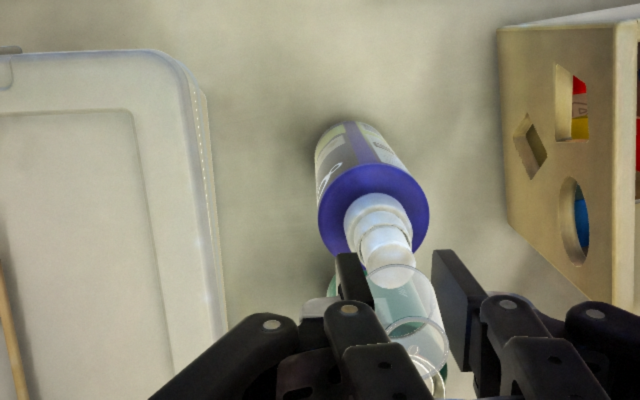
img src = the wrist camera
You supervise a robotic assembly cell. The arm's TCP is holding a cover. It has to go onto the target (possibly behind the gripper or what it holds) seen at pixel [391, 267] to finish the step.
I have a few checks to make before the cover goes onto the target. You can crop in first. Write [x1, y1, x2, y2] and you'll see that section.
[270, 160, 490, 380]
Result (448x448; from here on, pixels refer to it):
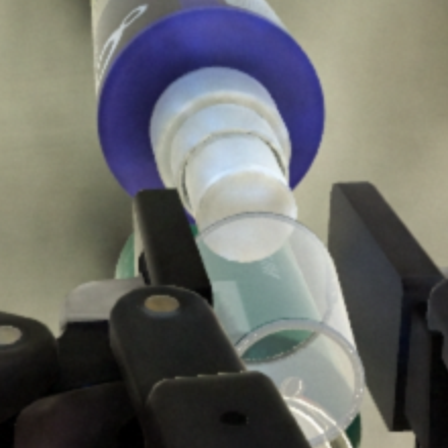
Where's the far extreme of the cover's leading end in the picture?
(279, 359)
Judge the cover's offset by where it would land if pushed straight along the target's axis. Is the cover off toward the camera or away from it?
away
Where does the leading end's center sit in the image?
(254, 288)
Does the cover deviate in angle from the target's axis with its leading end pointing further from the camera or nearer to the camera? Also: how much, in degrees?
4° further
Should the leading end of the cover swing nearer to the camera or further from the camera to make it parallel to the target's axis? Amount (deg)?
4° nearer
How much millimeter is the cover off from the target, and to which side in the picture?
3 mm to the left
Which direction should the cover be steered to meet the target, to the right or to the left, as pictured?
It should be steered to the right.
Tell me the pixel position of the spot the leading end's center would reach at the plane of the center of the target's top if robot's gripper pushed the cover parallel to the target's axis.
(236, 234)
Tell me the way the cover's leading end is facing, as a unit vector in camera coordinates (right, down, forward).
[-0.02, -0.22, 0.98]
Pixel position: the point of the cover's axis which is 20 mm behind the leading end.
(277, 347)
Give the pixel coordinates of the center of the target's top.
(247, 217)
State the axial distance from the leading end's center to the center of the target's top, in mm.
20
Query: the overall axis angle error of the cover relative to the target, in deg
4
